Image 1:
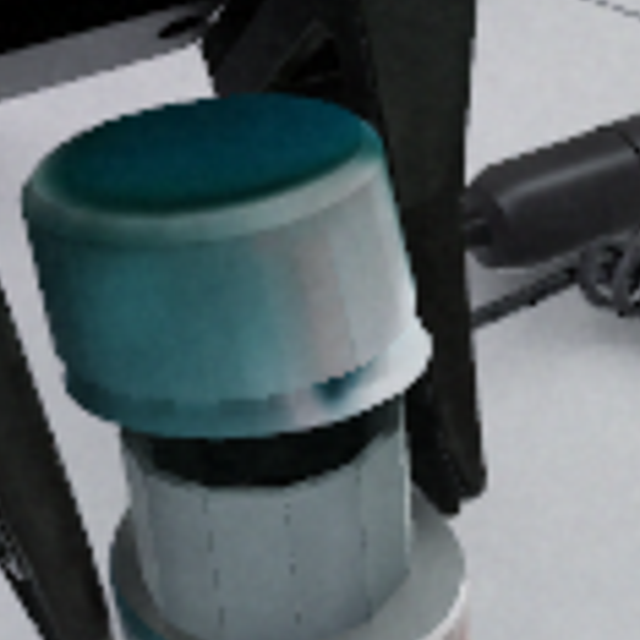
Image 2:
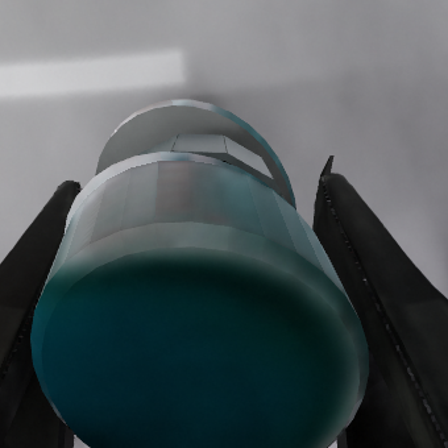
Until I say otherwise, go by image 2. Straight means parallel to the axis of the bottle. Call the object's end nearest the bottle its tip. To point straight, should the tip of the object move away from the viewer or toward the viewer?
away
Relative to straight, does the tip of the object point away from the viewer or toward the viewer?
toward
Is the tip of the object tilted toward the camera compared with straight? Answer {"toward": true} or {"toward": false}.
{"toward": true}
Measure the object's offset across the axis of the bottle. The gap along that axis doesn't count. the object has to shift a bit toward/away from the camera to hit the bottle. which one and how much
toward, 4.7 mm
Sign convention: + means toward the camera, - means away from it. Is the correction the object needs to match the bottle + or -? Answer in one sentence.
The correction is +.
